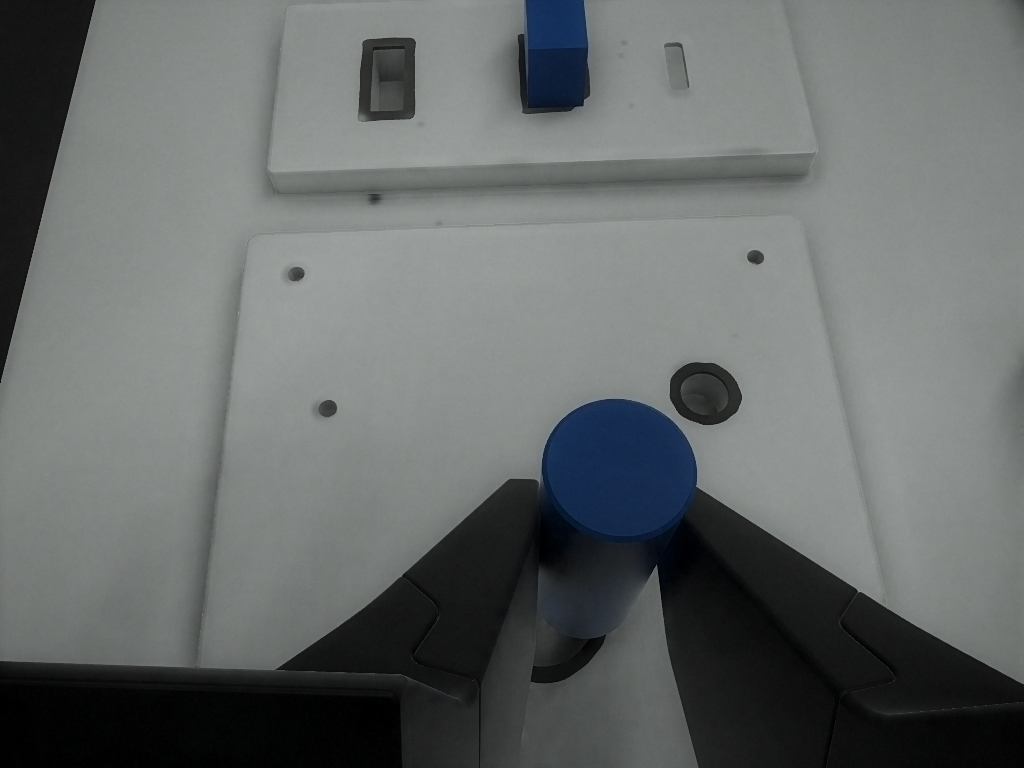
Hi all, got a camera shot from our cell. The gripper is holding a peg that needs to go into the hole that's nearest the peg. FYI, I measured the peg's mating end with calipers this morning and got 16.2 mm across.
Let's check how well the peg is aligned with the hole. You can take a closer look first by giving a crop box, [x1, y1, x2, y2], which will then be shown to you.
[430, 450, 730, 750]
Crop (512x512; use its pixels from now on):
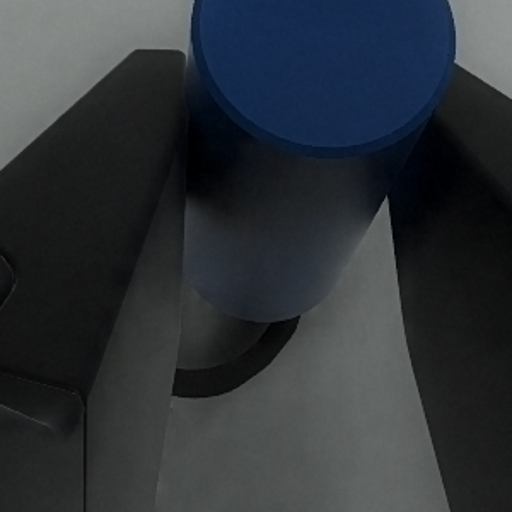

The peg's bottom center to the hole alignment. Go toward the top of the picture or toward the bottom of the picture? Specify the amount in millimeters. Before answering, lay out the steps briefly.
Bottom at [261, 232], hole at [190, 275]
Gap along the axis ≈ 7.5 mm
Pushed straight in, it lands at [256, 249]
Its miss has a component of 26.1 px toward the top of the picture
Scale that way ≈ 10.62 px/mm
Offset = 26.1 / 10.62 = 2.5 mm
Answer: Down, 2.5 mm

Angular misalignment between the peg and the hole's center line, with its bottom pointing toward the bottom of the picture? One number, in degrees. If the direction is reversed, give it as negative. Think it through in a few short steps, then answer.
Bottom at [261, 232]
30 mm back along its center line: [291, 128]
If it were straight, that would be at [286, 141]
The difference has a component of 13.4 px toward the top of the picture
At about 13.44 px/mm, that's 13.4 / 13.44 = 1.0 mm
Its top leans asin(1.0 / 30) = 2° that way, so its bottom points toward the bottom of the picture
Answer: 2
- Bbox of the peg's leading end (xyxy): [172, 146, 350, 323]
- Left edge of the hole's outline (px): [100, 275]
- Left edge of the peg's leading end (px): [172, 232]
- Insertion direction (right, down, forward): [0.01, 0.43, 0.90]
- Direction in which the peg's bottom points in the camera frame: [0.00, 0.46, 0.89]
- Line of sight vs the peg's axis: 15°
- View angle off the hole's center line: 11°
